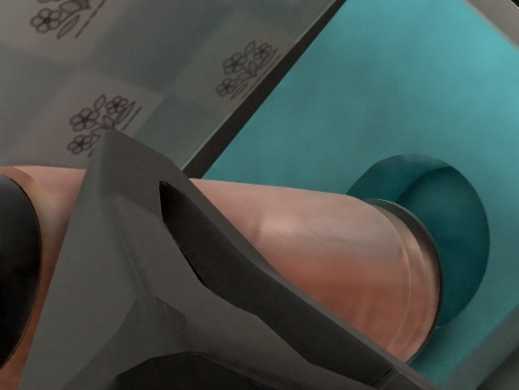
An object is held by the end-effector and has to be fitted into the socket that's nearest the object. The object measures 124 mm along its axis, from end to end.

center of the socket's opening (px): (404, 243)
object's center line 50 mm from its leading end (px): (248, 283)
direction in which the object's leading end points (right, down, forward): [0.54, 0.17, 0.82]
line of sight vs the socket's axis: 25°
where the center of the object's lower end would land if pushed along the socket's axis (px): (377, 286)
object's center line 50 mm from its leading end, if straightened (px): (259, 291)

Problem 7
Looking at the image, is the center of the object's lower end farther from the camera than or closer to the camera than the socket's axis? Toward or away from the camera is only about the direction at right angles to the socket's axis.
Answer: farther

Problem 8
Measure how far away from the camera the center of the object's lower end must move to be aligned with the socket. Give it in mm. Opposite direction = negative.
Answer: -8.3

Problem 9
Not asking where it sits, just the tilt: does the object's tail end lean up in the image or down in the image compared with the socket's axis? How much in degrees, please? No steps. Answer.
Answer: up, 2°

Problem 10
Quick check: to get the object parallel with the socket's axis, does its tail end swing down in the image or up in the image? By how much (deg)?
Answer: down, 2°

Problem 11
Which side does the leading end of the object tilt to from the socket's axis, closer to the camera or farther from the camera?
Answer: closer

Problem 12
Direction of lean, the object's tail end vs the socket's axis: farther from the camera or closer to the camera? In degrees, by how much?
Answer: farther, 3°
